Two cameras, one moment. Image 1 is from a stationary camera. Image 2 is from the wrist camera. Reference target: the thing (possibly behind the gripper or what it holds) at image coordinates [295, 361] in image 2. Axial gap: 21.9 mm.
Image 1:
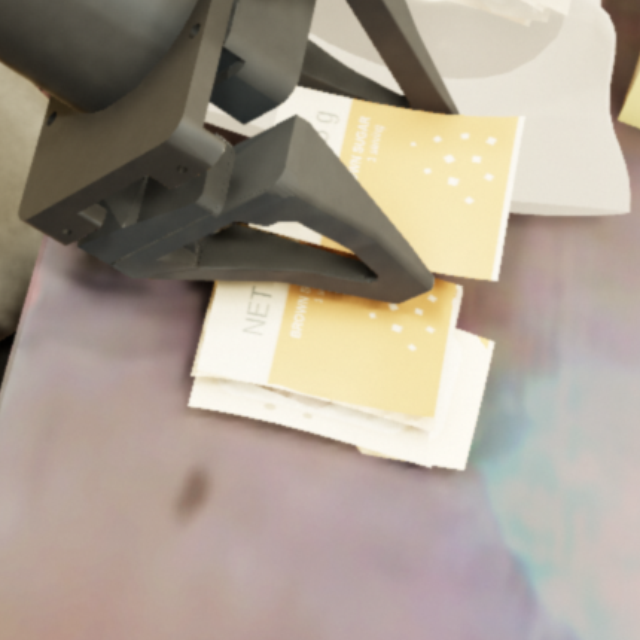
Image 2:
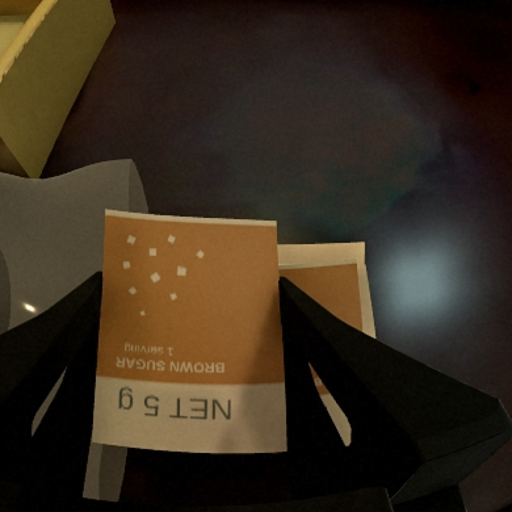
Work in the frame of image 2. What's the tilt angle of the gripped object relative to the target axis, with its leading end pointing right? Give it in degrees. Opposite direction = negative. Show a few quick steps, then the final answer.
Leading end at (202, 333)
10 mm back along its center line: (203, 330)
If it were straight, that would be at (199, 327)
The difference has a component of 3.4 px right
At about 4.11 px/mm, that's 3.4 / 4.11 = 0.8 mm
Its tail end leans asin(0.8 / 10) = 5° that way, so its leading end points left
Final answer: -5

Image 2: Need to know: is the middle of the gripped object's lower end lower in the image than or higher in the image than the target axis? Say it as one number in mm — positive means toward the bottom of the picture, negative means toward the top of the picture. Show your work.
Leading end at (202, 333), target at (295, 361)
Gap along the axis ≈ 21.9 mm
Pushed straight on, it lands at (206, 343)
Its miss has a component of 21.8 px toward the top of the picture
Scale that way ≈ 3.01 px/mm
Offset = 21.8 / 3.01 = 7.2 mm
Final answer: -7.2

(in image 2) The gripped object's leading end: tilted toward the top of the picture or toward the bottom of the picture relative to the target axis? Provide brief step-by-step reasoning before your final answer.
Leading end at (202, 333)
10 mm back along its center line: (203, 330)
If it were straight, that would be at (199, 327)
The difference has a component of 2.5 px toward the bottom of the picture
At about 3.9 px/mm, that's 2.5 / 3.9 = 0.6 mm
Its tail end leans asin(0.6 / 10) = 3° that way, so its leading end points toward the top of the picture
Final answer: up

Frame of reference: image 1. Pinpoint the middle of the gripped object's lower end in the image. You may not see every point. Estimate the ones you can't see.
(385, 194)

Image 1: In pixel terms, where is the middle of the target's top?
(327, 319)

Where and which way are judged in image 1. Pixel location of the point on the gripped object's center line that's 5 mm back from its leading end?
(387, 183)

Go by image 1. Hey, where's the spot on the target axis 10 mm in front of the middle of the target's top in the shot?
(335, 296)

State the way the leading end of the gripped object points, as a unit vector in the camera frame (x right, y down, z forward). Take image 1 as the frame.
[-0.08, 0.48, 0.87]

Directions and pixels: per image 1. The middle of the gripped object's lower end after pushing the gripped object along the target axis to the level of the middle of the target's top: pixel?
(368, 244)
